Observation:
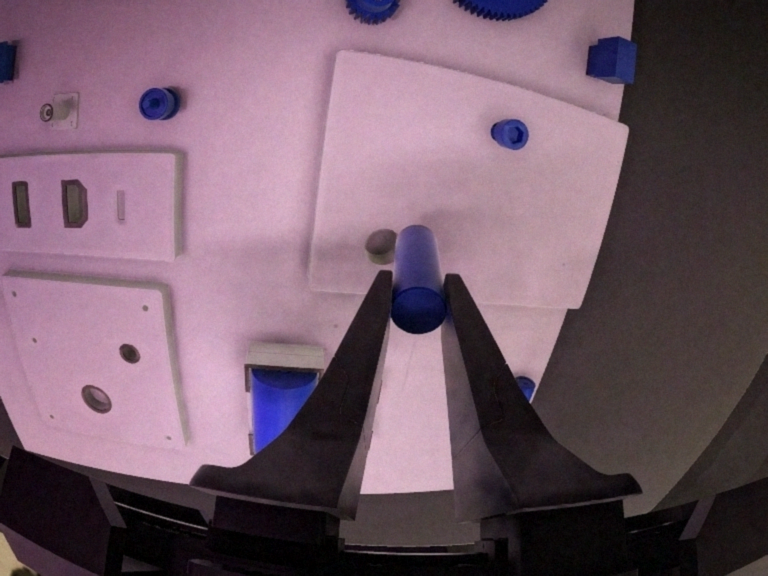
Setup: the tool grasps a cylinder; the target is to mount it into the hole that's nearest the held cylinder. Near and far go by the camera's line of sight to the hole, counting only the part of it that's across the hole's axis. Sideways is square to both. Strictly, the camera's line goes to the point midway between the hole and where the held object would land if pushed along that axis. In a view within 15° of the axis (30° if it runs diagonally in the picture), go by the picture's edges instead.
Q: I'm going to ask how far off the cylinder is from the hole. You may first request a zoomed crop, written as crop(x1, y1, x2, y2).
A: crop(360, 170, 540, 350)
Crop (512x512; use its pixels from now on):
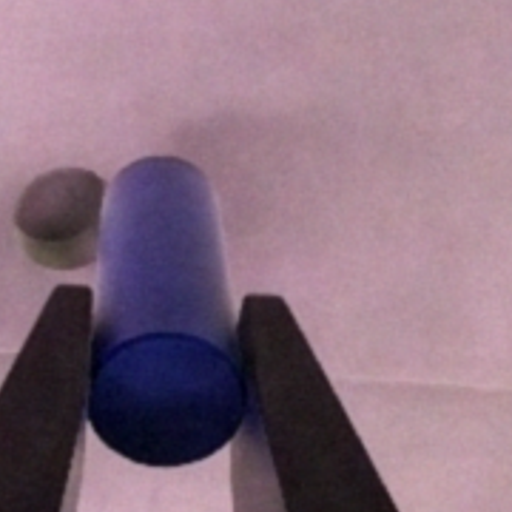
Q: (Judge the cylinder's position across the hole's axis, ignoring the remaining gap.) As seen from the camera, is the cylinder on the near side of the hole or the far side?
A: near
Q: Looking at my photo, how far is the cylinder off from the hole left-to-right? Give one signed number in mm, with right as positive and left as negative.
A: +12.5 mm
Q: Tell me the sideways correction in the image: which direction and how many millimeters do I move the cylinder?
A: Left, 12.5 mm
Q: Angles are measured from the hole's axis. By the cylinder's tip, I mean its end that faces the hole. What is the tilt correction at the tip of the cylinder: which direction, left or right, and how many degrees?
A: Left, 13°
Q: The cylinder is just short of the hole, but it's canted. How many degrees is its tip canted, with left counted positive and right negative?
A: -13°
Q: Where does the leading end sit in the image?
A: [160, 208]
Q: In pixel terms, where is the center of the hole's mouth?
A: [67, 219]
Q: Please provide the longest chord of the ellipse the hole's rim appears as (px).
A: 108 px
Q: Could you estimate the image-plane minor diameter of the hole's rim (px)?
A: 100 px
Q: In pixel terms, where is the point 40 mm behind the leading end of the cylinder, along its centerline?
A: [162, 353]
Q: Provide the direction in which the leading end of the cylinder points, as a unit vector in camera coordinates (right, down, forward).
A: [0.07, -0.49, 0.87]
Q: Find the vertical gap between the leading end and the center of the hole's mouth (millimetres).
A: 20.0 mm
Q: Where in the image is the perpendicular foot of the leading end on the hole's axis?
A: [89, 264]
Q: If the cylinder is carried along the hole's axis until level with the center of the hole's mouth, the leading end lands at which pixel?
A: [131, 169]
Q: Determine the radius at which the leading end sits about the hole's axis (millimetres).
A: 12.6 mm
